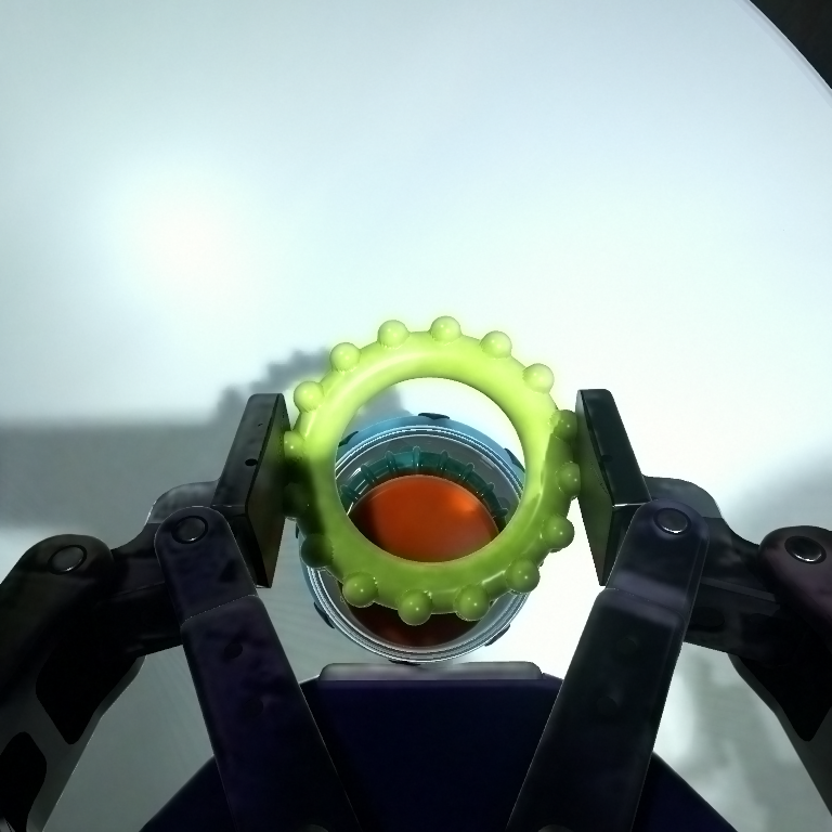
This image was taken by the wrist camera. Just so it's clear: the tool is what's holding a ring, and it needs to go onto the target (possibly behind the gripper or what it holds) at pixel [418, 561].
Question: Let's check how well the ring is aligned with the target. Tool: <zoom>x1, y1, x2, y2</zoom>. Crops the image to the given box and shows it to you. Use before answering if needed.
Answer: <zoom>180, 210, 670, 700</zoom>
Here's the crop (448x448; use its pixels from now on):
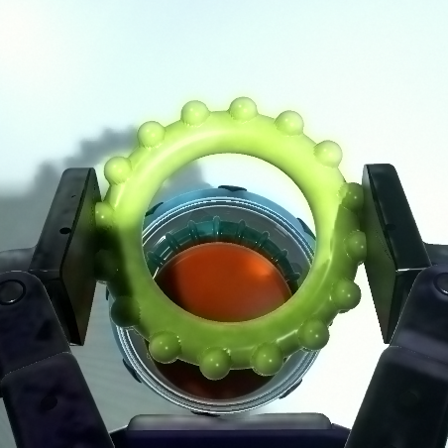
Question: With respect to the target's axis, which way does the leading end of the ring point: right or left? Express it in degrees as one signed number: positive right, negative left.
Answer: -0.2
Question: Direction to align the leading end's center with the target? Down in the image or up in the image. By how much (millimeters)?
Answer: Down, 20 mm
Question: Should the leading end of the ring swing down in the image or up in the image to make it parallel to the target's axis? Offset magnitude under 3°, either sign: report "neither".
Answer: Up
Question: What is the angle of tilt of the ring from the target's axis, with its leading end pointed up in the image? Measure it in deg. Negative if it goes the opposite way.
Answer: -7.1
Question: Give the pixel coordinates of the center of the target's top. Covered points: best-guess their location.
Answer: (218, 321)
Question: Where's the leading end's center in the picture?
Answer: (228, 240)
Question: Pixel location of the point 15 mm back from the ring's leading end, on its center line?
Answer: (229, 229)
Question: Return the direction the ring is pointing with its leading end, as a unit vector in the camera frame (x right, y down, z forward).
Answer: [0.01, 0.24, 0.97]
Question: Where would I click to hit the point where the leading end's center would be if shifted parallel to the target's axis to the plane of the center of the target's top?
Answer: (228, 241)
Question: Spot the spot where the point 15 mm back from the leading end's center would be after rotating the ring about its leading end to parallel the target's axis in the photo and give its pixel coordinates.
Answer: (229, 237)
